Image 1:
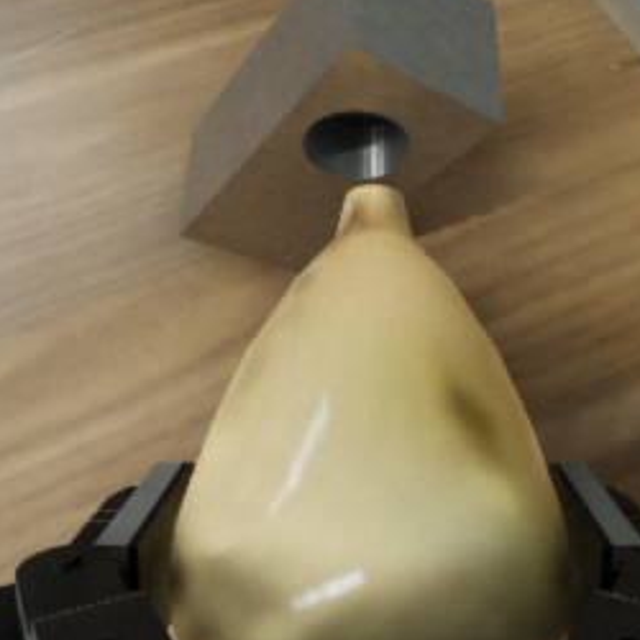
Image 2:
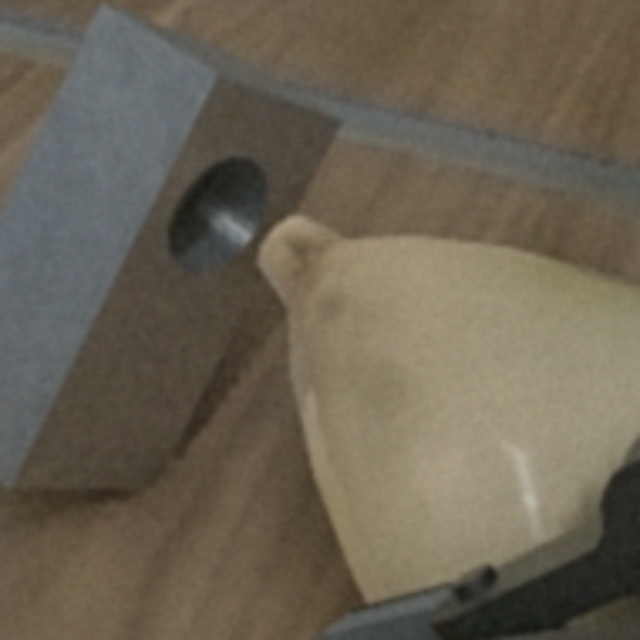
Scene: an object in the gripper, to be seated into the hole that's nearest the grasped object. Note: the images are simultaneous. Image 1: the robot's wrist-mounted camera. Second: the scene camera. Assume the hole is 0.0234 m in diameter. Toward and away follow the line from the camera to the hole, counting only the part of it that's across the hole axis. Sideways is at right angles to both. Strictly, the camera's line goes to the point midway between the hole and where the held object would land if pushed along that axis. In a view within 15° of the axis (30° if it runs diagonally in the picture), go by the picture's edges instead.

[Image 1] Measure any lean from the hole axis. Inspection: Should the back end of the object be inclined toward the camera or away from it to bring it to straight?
The back end should be inclined 7.6° toward the camera.
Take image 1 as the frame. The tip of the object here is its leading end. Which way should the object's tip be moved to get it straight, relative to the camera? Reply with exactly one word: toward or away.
away
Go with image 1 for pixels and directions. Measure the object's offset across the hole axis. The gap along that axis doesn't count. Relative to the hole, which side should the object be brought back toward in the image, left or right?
Left
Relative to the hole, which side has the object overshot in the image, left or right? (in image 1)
Right
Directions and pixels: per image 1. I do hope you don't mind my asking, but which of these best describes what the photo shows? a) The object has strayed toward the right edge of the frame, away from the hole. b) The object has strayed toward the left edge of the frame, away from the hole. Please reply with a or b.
a
